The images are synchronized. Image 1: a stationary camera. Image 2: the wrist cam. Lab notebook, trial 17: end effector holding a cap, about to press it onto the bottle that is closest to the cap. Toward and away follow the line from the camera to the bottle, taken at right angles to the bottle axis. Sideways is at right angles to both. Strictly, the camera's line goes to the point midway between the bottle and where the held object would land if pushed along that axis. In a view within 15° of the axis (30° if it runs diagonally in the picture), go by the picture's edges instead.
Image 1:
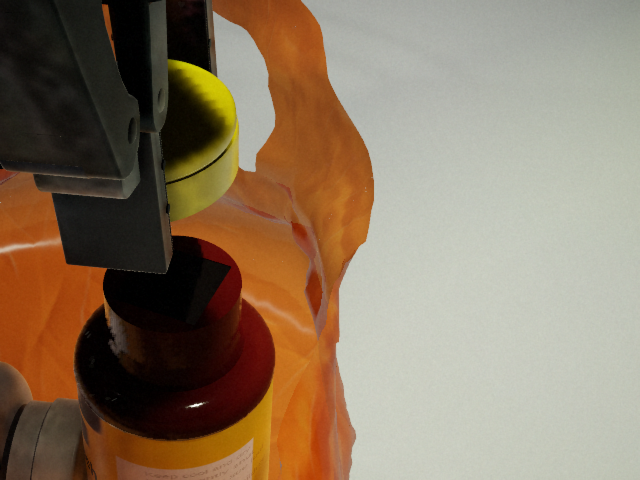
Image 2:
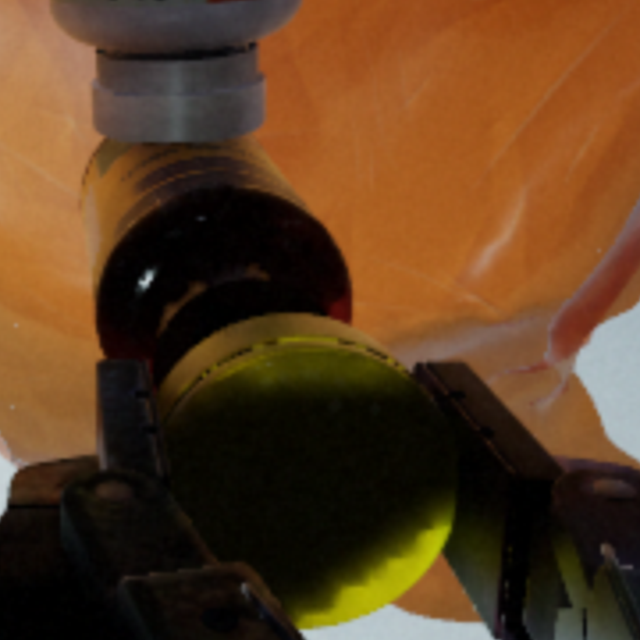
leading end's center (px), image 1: (146, 164)
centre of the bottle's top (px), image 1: (172, 282)
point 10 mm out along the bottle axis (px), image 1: (171, 251)
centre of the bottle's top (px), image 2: (246, 366)
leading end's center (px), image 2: (284, 447)
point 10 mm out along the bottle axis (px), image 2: (257, 393)
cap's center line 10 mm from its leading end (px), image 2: (299, 480)
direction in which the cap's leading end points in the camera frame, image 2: [0.00, -0.24, 0.97]
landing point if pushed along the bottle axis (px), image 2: (240, 342)
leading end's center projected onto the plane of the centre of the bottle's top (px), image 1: (152, 282)

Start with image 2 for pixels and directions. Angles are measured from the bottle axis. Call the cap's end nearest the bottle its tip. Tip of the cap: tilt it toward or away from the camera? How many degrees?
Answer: Toward, 4°

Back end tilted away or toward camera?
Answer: toward

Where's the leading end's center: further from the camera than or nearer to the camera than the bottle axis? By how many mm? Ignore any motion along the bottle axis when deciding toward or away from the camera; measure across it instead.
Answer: 4.8 mm nearer
